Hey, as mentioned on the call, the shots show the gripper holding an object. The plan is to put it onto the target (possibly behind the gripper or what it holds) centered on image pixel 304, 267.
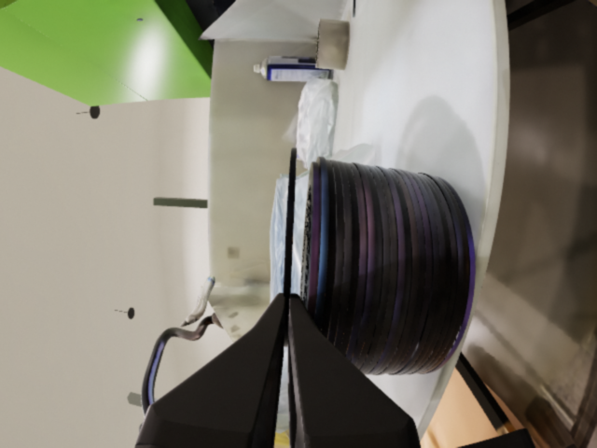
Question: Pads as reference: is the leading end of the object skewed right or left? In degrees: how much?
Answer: Unclear from this view: probably between 72.0° right and 121.0° right. A closer look or another angle would help.
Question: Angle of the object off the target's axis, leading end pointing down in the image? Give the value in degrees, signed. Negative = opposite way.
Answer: -1.1
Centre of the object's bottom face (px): (292, 247)
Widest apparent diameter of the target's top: 212 px
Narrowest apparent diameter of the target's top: 9 px
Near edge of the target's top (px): (309, 273)
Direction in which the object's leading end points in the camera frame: [1.00, 0.04, 0.01]
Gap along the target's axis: 6.3 mm
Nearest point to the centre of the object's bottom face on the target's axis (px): (291, 266)
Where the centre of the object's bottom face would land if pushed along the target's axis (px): (304, 248)
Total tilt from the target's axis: 1.1°
